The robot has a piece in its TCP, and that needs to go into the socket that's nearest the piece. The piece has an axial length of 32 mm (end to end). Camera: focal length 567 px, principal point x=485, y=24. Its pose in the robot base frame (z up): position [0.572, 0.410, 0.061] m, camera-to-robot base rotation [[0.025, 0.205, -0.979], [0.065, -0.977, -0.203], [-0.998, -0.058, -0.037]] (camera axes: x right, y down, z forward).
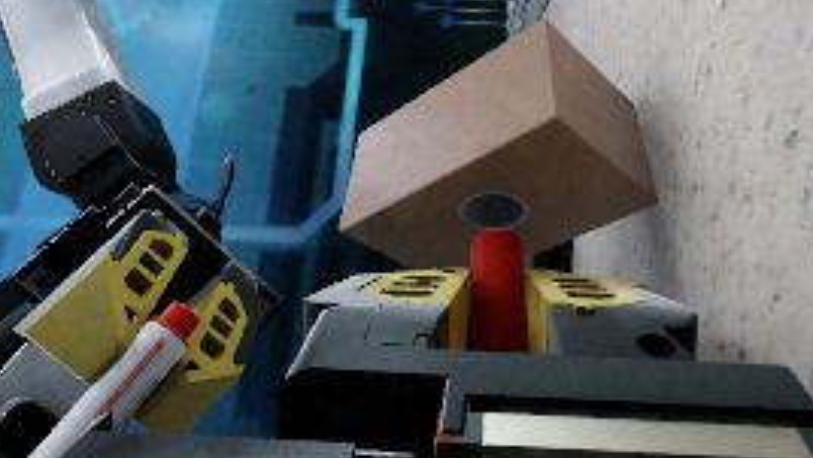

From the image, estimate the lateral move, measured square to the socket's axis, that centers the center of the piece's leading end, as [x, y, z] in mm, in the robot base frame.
[0.7, 1.3, 1.7]

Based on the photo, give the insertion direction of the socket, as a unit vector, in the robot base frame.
[-0.88, 0.47, 0.00]

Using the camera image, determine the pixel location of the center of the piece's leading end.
x=498, y=245

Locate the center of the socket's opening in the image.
x=493, y=211

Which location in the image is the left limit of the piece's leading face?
x=472, y=245

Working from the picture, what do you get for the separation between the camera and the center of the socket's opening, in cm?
18.0 cm

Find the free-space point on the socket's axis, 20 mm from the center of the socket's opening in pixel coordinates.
x=493, y=276

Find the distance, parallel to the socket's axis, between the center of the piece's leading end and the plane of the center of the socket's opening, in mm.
10.1 mm

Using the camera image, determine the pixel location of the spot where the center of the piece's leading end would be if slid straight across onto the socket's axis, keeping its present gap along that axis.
x=493, y=242

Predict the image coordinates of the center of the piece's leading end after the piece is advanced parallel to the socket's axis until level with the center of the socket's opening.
x=498, y=214
